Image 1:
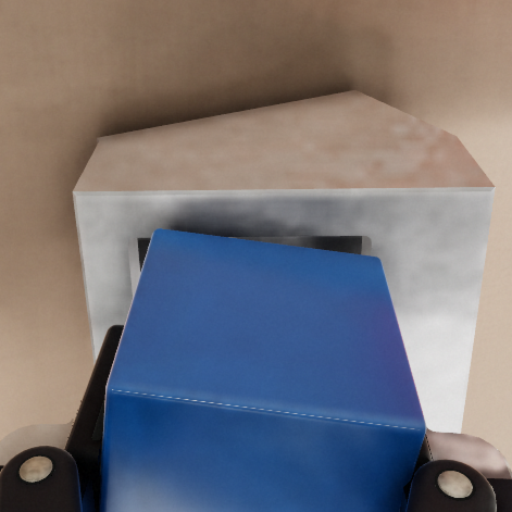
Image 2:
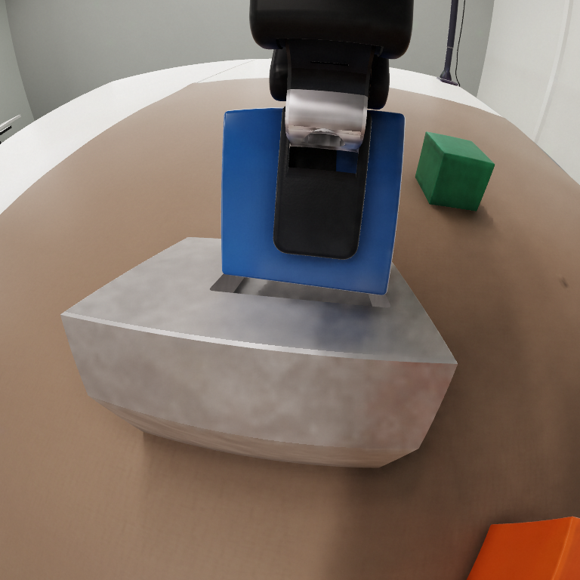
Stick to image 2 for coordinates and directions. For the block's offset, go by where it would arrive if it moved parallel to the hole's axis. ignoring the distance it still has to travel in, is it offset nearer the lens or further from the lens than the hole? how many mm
nearer the lens, 0.7 mm
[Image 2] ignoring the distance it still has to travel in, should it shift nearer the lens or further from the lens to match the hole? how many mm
further from the lens, 0.7 mm
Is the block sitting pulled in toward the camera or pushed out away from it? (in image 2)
Pulled in toward the camera, 0.7 mm.
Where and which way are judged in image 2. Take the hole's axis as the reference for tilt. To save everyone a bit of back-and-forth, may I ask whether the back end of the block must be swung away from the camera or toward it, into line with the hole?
Toward
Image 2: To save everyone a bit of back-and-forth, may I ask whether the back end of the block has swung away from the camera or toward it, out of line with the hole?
Away
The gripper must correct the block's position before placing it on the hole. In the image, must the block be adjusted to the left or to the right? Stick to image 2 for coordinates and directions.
To the left
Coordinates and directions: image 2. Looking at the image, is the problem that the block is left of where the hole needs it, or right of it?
It's right of it.
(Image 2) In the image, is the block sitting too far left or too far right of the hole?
Right
